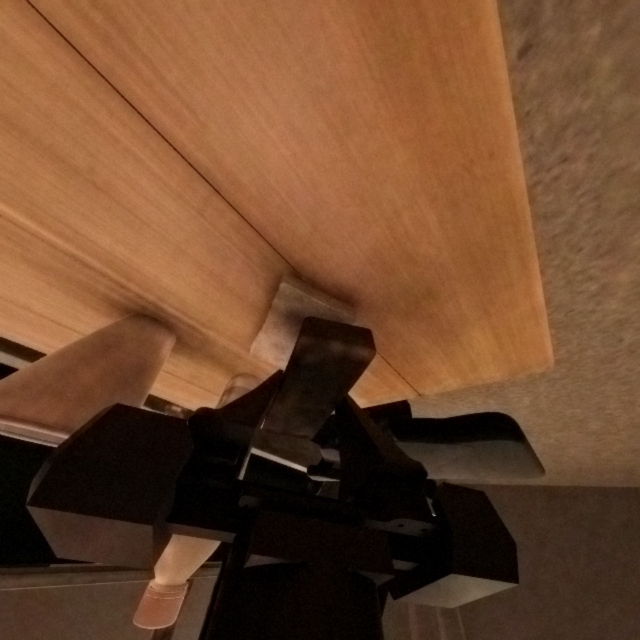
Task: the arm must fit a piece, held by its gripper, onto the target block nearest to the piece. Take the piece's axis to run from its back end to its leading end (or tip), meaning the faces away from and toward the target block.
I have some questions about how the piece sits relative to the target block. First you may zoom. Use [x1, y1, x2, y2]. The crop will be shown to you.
[210, 170, 500, 460]
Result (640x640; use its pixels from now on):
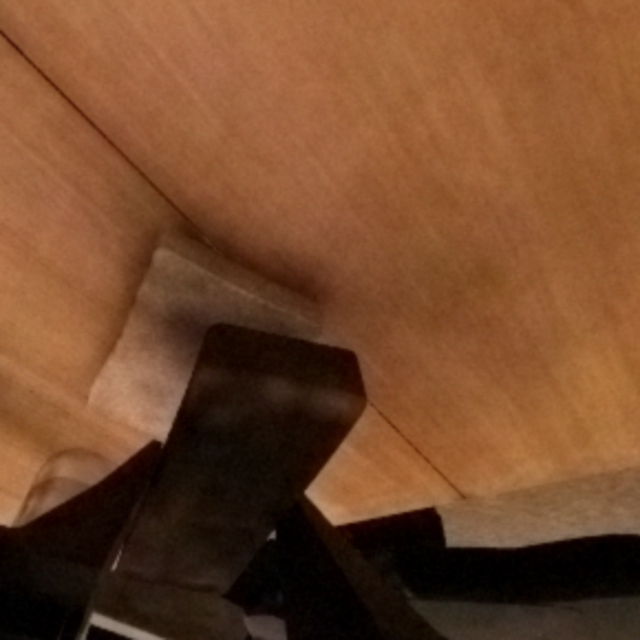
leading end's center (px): [224, 453]
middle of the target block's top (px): [185, 377]
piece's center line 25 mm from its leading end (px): [217, 507]
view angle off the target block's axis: 51.9°
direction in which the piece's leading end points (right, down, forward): [0.06, -0.54, 0.84]
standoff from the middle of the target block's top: 32 mm
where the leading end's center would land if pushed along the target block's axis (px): [234, 391]
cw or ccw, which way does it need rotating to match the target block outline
cw
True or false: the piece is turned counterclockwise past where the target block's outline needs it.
True
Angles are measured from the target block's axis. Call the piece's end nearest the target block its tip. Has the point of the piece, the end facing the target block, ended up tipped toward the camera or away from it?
Away from it
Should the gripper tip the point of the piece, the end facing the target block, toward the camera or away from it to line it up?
Toward the camera
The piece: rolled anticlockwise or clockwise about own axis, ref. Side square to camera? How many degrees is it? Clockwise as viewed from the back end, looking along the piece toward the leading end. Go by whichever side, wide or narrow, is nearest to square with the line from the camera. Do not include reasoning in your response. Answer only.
clockwise, 14.4°
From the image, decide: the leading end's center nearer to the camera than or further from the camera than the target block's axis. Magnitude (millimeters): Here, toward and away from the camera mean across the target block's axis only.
further, 3 mm
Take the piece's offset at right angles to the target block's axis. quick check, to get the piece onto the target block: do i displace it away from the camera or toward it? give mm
toward the camera, 3 mm
